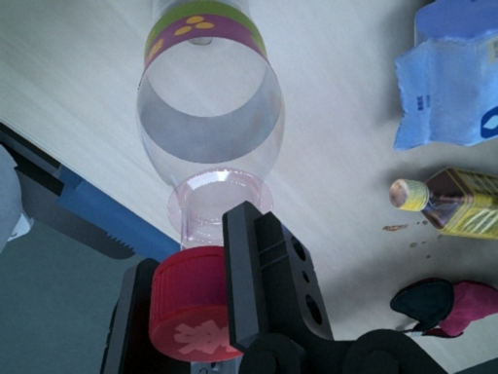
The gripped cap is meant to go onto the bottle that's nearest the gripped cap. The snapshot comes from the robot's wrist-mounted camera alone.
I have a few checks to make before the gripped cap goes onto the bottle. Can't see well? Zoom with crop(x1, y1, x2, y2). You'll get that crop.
crop(110, 170, 310, 370)
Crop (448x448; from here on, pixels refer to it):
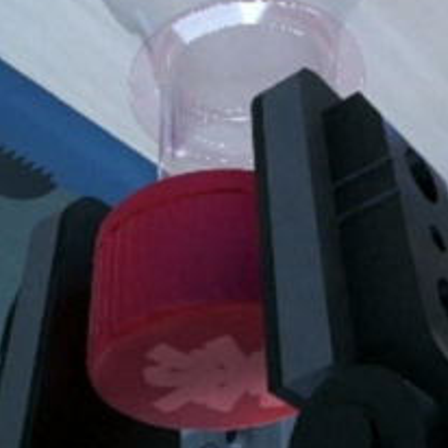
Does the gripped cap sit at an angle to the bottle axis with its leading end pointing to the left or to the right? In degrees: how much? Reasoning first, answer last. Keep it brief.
Leading end at [221, 246]
10 mm back along its center line: [222, 322]
If it were straight, that would be at [225, 321]
The difference has a component of 2.3 px to the left
At about 9.01 px/mm, that's 2.3 / 9.01 = 0.3 mm
Its tail end leans asin(0.3 / 10) = 2° that way, so its leading end points to the right
So: right, 2°
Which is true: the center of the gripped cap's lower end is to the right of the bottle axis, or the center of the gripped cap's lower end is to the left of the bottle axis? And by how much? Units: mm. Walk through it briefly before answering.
Leading end at [221, 246], bottle at [257, 174]
Gap along the axis ≈ 8.4 mm
Pushed straight on, it lands at [218, 190]
Its miss has a component of 40.3 px to the left
Scale that way ≈ 7.89 px/mm
Offset = 40.3 / 7.89 = 5.1 mm
So: left, 5.1 mm
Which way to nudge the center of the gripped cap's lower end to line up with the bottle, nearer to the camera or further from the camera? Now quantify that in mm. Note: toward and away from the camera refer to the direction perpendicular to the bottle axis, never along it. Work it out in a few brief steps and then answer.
Leading end at [221, 246], bottle at [257, 174]
Gap along the axis ≈ 8.4 mm
Pushed straight on, it lands at [218, 190]
Its miss has a component of 12.1 px further from the camera
Scale that way ≈ 5.03 px/mm
Offset = 12.1 / 5.03 = 2.4 mm
So: nearer, 2.4 mm
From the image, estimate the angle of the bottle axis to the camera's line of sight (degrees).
51°
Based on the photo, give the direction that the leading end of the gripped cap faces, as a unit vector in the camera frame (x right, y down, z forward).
[-0.10, -0.67, 0.74]
